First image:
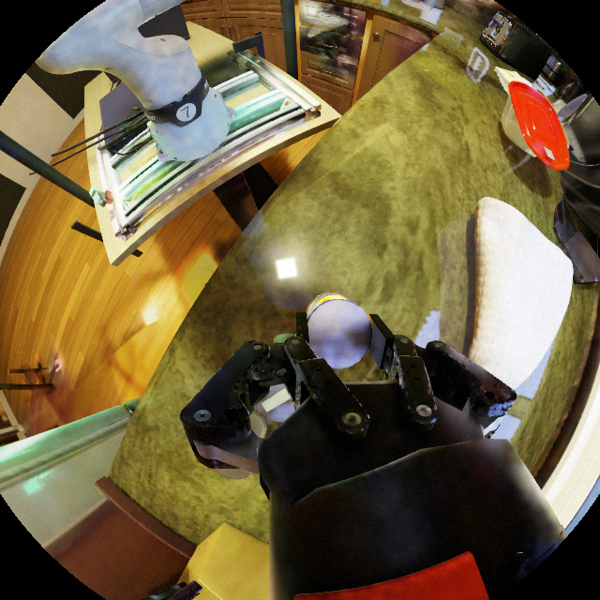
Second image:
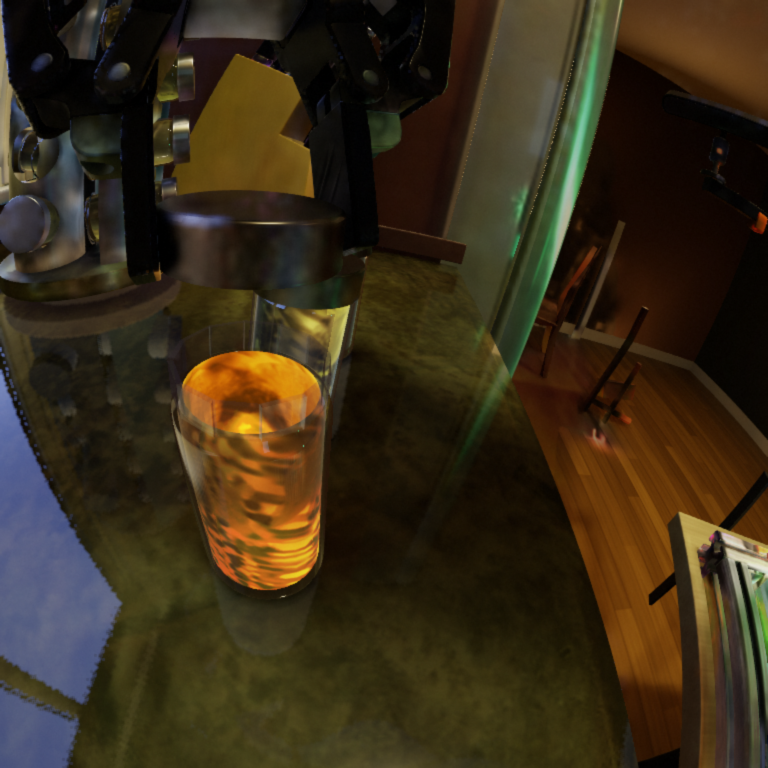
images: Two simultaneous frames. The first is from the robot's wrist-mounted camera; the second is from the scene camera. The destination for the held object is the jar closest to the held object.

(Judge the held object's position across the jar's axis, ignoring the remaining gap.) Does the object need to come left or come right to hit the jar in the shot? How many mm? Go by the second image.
Right, 1.5 mm
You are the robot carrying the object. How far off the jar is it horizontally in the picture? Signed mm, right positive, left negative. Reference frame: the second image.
-1.5 mm
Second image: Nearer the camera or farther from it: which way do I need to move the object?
Nearer the camera.
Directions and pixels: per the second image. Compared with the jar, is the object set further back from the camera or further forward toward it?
Further back
